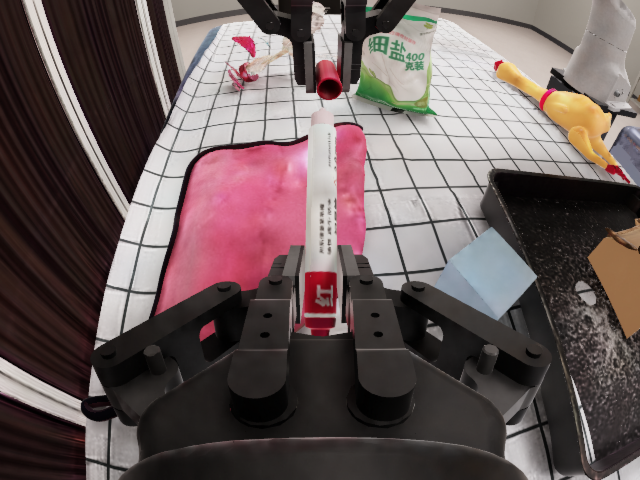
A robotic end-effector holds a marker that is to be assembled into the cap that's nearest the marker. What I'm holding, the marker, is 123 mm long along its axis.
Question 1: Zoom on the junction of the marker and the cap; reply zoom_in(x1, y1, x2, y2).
zoom_in(240, 50, 390, 200)
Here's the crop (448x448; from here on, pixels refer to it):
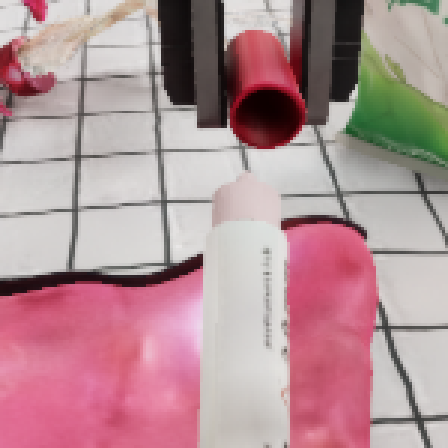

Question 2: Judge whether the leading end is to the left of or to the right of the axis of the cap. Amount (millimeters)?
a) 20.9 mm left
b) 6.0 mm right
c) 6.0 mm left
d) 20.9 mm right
c

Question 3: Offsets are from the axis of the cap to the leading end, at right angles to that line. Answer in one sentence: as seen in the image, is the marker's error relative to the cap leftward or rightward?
Its error is leftward.

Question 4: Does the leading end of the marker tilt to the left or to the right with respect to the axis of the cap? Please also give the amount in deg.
Right, 8°

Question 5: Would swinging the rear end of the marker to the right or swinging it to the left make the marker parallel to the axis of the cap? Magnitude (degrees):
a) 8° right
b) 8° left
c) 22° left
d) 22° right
a

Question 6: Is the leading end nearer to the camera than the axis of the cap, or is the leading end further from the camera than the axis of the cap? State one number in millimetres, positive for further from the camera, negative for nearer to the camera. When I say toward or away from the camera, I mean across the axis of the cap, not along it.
-1.3

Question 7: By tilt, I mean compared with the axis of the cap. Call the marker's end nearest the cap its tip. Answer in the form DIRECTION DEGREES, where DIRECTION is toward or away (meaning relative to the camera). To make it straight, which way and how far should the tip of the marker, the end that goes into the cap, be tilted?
away 24

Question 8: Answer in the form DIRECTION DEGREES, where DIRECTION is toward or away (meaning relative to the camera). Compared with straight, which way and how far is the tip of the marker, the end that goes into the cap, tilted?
toward 24
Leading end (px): [246, 173]
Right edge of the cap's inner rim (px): [300, 112]
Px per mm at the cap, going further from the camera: 4.1
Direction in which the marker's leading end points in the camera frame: [0.01, -0.98, 0.22]
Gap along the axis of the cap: 25.1 mm
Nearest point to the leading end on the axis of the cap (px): [278, 174]
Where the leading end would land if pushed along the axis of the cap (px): [238, 116]
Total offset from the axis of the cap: 6.1 mm
